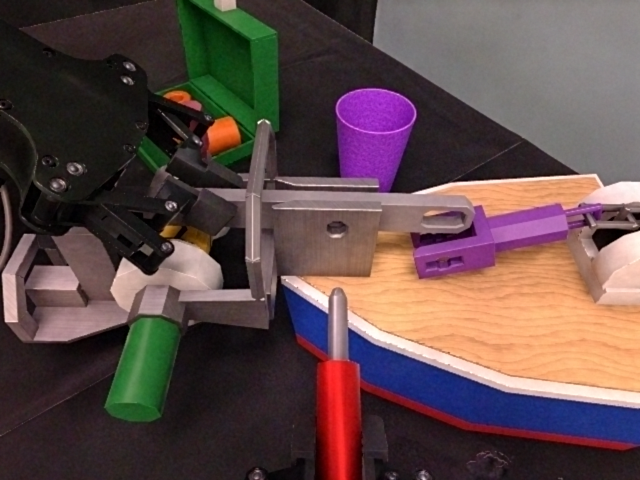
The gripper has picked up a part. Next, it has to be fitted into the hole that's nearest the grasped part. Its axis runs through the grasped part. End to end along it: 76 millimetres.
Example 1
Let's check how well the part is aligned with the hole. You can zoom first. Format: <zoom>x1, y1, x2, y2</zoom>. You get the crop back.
<zoom>240, 210, 430, 400</zoom>
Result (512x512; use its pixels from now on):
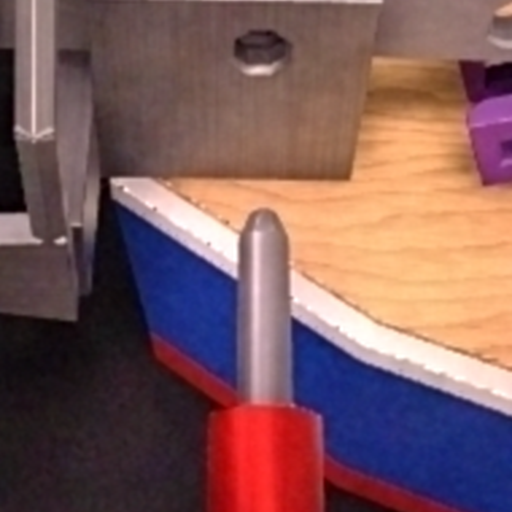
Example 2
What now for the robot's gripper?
Swing the part's tail end 9° nearer to the camera, pivoting on its leading end. Shift the part 3 mm nearer to the camera. Then guide it straight in.
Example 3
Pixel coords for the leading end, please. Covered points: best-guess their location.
[263, 212]
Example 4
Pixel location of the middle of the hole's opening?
[260, 52]
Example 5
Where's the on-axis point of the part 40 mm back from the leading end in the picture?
[264, 466]
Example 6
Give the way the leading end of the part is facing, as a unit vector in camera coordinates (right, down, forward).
[0.02, -0.85, 0.53]
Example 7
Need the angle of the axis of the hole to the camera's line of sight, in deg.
48°
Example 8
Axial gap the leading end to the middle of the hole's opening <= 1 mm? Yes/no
No
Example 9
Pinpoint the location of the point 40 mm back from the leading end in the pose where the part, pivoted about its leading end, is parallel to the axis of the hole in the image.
[268, 451]
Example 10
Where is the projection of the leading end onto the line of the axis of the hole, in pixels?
[263, 201]
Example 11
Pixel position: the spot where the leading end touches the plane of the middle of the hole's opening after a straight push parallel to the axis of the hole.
[260, 63]
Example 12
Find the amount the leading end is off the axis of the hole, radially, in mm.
3 mm
